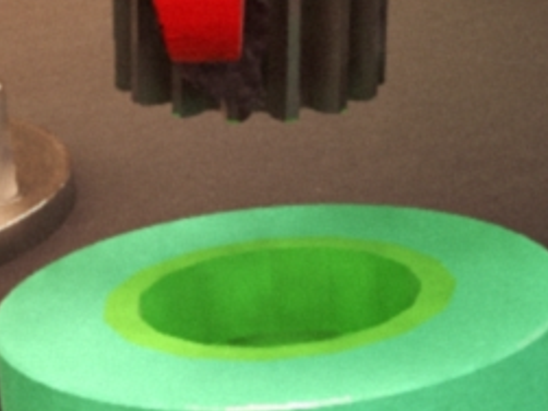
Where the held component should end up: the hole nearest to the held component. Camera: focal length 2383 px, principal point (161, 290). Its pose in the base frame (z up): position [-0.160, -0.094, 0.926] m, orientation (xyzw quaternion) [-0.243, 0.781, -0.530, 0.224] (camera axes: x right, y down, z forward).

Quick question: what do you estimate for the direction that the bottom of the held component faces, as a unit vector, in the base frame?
[0.10, 0.02, -0.99]
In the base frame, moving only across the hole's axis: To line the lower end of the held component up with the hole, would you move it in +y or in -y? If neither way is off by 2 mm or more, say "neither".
neither
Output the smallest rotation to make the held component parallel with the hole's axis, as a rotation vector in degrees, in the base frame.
[-1, 6, 0]
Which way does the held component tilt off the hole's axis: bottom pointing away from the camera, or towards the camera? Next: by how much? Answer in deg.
2 degrees away
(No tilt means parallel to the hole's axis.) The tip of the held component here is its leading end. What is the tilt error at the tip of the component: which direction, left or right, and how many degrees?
Left, 5°
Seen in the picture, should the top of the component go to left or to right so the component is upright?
left
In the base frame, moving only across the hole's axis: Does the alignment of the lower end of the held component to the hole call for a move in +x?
No
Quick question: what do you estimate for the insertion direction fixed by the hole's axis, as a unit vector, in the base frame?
[0.00, 0.00, -1.00]
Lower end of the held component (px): (248, 81)
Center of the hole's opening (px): (278, 294)
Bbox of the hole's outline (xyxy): [138, 246, 422, 346]
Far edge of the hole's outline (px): (274, 248)
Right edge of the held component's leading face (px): (384, 81)
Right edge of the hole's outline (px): (421, 282)
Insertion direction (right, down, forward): [0.09, 0.94, 0.34]
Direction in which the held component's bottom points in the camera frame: [0.00, 0.93, 0.38]
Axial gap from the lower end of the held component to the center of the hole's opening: 36 mm
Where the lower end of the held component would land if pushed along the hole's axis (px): (266, 295)
